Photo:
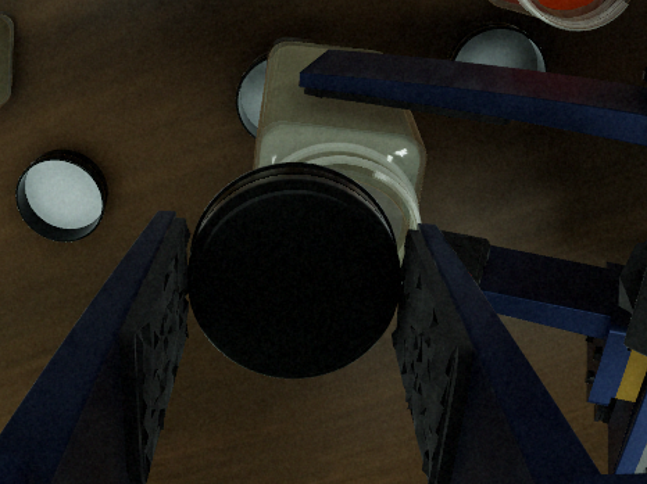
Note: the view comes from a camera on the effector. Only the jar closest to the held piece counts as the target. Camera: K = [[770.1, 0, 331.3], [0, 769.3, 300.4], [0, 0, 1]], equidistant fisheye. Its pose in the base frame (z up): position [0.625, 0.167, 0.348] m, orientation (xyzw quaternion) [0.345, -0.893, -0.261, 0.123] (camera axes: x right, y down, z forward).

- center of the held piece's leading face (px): (293,262)
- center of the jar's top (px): (338,247)
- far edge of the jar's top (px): (340,316)
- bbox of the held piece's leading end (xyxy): [190, 161, 397, 355]
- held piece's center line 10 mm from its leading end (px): (294,281)
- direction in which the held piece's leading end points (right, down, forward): [-0.05, -0.39, 0.92]
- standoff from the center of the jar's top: 13 mm
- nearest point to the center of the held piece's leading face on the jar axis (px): (341,278)
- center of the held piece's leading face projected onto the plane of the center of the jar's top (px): (293,232)
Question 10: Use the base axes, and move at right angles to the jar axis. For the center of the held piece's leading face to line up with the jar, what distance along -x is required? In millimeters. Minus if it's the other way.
10
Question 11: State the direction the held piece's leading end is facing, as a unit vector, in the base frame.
[-0.11, 0.14, -0.98]
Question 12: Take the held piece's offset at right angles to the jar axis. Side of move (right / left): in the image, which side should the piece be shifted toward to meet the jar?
Right
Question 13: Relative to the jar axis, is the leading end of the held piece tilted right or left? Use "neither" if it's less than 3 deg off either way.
neither
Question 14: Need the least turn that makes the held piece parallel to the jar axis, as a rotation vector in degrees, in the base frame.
[-8, -6, 0]
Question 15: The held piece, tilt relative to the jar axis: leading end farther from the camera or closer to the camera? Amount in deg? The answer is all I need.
10 deg farther
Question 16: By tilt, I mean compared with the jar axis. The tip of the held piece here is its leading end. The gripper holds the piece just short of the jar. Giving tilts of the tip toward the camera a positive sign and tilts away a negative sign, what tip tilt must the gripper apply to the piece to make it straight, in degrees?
+10°
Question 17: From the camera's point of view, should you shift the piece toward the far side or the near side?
The far side
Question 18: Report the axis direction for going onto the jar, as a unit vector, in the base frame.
[0.00, 0.00, -1.00]
